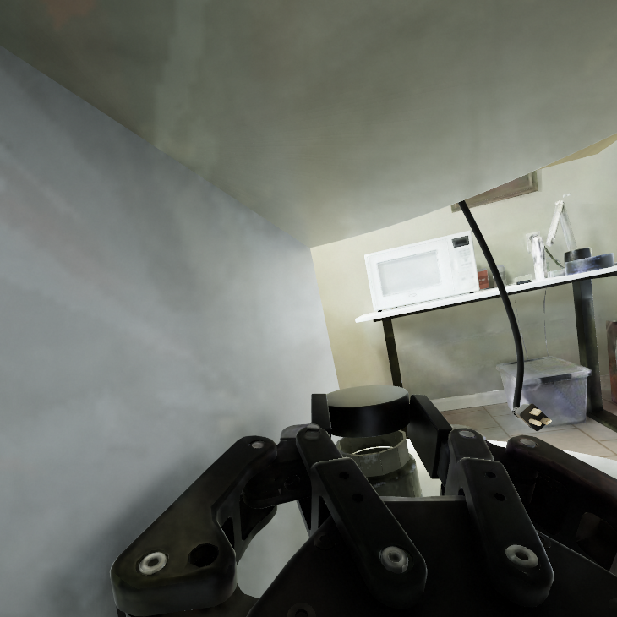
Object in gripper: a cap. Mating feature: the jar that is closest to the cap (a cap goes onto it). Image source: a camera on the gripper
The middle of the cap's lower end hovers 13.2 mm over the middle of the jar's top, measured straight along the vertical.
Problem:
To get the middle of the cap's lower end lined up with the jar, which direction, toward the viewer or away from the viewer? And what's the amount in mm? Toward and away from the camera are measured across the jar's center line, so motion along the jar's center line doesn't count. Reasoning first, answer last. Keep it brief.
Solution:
Lower end at [365, 422], jar at [370, 440]
Gap along the axis ≈ 13.2 mm
Pushed straight on, it lands at [370, 447]
Its miss has a component of 7.2 px toward the viewer
Scale that way ≈ 0.73 px/mm
Offset = 7.2 / 0.73 = 9.9 mm
So: 9.9 mm away
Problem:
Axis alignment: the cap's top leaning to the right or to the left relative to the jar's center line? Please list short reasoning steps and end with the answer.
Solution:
Lower end at [365, 422]
10 mm back along its center line: [363, 403]
If it were straight, that would be at [361, 403]
The difference has a component of 1.5 px to the right
At about 2.02 px/mm, that's 1.5 / 2.02 = 0.7 mm
Its top leans asin(0.7 / 10) = 4° that way, so its lower end points to the left
So: Right
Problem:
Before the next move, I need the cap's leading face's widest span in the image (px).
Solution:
89
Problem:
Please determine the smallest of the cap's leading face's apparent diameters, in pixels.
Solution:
28
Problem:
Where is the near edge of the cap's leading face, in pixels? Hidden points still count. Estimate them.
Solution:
[368, 438]
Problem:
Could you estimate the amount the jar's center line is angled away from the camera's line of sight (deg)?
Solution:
69
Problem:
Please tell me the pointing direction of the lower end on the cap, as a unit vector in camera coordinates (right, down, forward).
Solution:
[0.13, 0.98, 0.14]
